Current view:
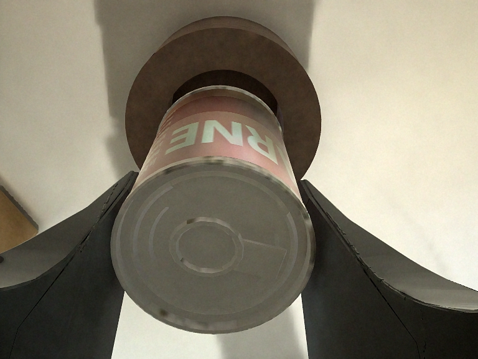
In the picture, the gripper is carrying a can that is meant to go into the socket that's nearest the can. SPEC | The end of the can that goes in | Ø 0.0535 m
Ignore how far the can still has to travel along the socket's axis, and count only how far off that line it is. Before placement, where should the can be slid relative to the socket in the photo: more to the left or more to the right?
It should be slid more to the right.

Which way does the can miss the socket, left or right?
left

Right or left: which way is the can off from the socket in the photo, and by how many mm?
Left, 0.9 mm

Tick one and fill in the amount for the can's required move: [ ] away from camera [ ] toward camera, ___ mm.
Away from camera, 0.9 mm

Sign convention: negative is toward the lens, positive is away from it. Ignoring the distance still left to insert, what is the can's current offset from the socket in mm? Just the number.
-0.9
